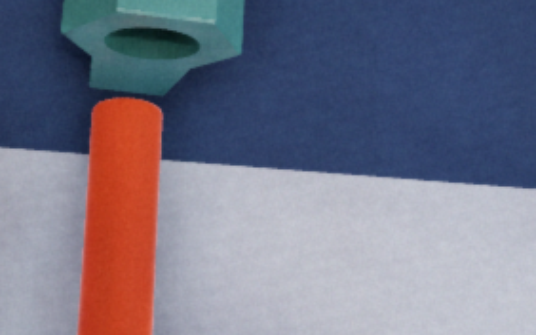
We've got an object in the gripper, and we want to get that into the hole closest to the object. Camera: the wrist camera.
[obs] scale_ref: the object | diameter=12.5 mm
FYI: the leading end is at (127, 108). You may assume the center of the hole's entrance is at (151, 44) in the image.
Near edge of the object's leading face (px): (128, 96)
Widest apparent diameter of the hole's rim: 97 px
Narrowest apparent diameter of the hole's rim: 32 px
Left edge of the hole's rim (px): (103, 40)
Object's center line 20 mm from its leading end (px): (121, 219)
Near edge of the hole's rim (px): (153, 27)
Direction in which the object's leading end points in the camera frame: [0.06, -0.94, 0.34]
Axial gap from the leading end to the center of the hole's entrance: 10.6 mm
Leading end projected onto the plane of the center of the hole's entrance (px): (132, 52)
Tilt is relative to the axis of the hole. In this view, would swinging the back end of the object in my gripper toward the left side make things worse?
No
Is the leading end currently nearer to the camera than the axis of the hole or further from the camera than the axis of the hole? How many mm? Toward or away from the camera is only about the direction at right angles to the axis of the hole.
5.3 mm further
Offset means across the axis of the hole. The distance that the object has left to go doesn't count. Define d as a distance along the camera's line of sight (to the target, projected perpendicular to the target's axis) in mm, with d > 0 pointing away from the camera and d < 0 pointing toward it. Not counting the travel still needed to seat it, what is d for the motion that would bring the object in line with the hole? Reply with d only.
-5.3
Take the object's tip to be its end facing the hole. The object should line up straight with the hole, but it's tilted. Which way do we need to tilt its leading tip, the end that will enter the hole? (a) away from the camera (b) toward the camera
b
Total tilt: 5 degrees
